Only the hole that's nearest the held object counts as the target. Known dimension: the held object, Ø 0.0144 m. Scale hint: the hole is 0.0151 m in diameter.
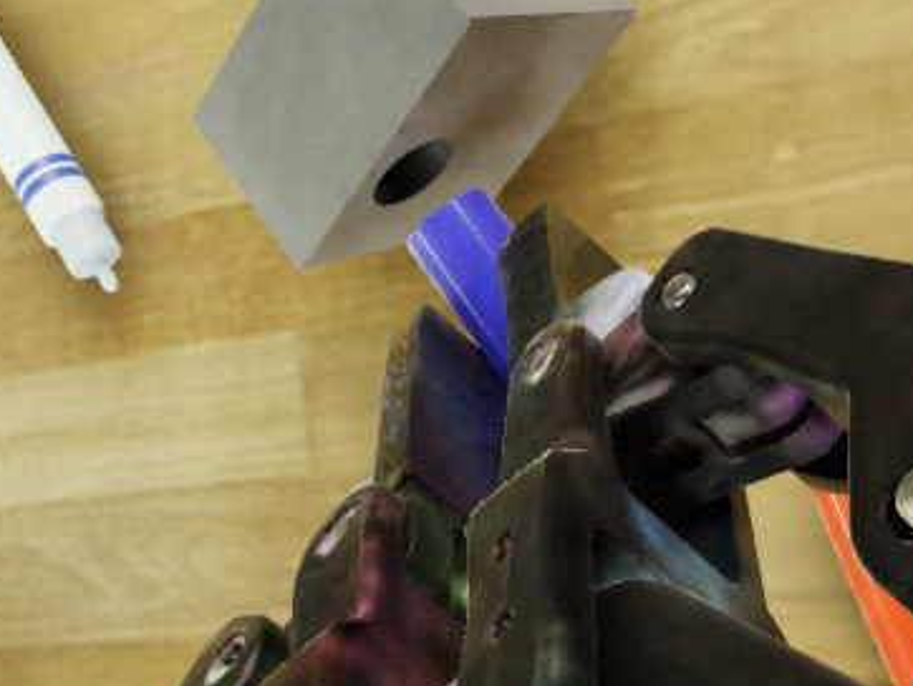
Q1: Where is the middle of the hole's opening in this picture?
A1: [414, 172]
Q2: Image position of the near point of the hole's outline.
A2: [402, 156]
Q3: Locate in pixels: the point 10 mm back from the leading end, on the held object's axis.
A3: [484, 270]
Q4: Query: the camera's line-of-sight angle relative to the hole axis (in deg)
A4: 67 deg
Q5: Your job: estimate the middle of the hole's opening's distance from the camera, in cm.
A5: 20.3 cm
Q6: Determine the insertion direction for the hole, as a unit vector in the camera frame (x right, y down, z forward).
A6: [-0.59, -0.71, 0.39]
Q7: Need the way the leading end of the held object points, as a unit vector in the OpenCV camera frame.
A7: [-0.59, -0.76, 0.28]
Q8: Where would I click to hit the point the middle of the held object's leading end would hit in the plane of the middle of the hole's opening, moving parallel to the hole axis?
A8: [407, 167]
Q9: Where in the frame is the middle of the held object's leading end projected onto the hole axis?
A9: [453, 222]
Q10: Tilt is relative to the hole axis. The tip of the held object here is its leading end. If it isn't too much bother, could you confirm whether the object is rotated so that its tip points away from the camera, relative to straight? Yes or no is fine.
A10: No
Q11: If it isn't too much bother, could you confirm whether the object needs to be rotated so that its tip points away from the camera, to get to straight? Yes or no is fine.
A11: Yes
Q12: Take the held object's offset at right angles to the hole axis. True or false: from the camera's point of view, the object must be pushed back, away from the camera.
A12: True
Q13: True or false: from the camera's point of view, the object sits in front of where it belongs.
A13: True
